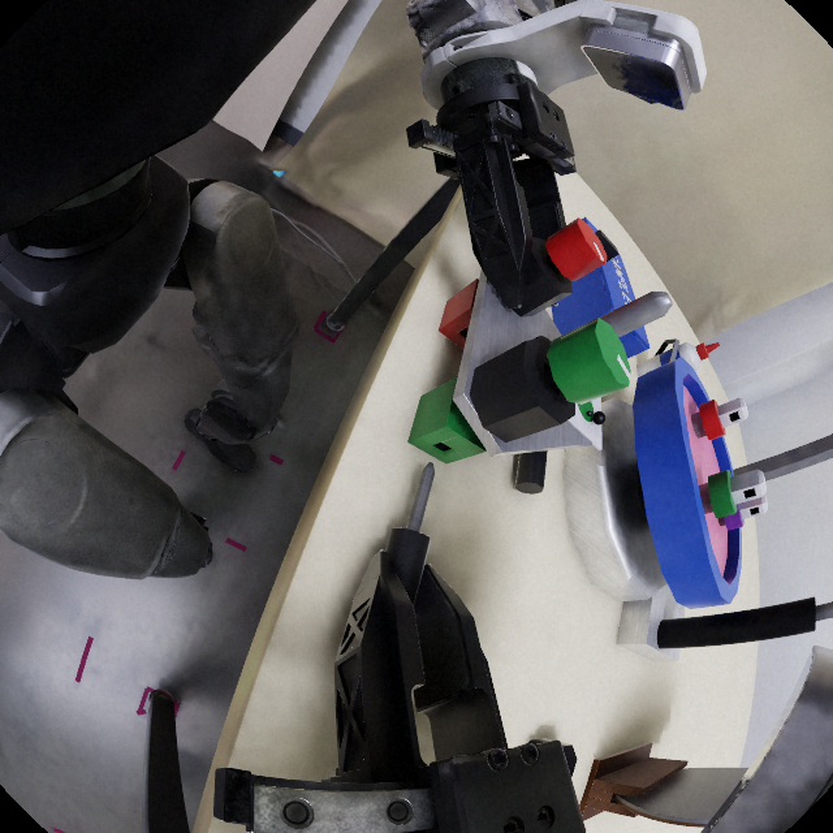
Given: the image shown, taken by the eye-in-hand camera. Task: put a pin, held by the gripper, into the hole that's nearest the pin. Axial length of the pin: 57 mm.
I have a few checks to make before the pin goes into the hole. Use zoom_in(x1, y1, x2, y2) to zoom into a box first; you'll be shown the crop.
zoom_in(370, 410, 510, 550)
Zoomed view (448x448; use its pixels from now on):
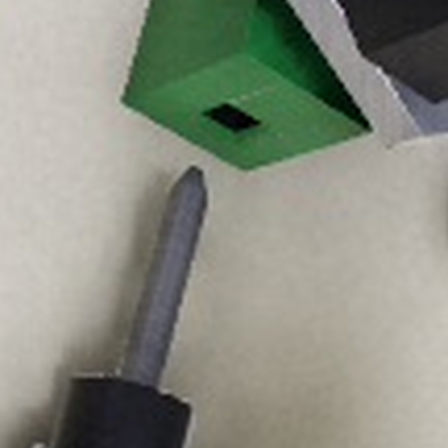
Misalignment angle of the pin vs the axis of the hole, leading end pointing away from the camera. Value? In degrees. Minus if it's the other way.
-0.8
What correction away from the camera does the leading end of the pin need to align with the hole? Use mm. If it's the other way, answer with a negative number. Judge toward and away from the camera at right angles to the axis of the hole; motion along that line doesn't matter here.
4
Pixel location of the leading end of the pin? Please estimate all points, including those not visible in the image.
[196, 168]
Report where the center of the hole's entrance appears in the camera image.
[231, 121]
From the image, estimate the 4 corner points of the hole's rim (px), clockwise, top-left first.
[198, 116], [228, 104], [264, 125], [234, 137]
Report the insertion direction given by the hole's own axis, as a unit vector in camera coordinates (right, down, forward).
[0.25, -0.83, 0.51]
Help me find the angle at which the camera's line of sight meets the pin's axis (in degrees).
66.5°
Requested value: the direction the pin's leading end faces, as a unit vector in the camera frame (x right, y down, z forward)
[0.25, -0.83, 0.49]
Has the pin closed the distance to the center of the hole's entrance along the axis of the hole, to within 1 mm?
no
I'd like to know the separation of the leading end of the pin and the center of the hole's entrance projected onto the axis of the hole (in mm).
9 mm
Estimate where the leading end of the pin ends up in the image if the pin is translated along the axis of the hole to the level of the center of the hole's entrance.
[213, 102]
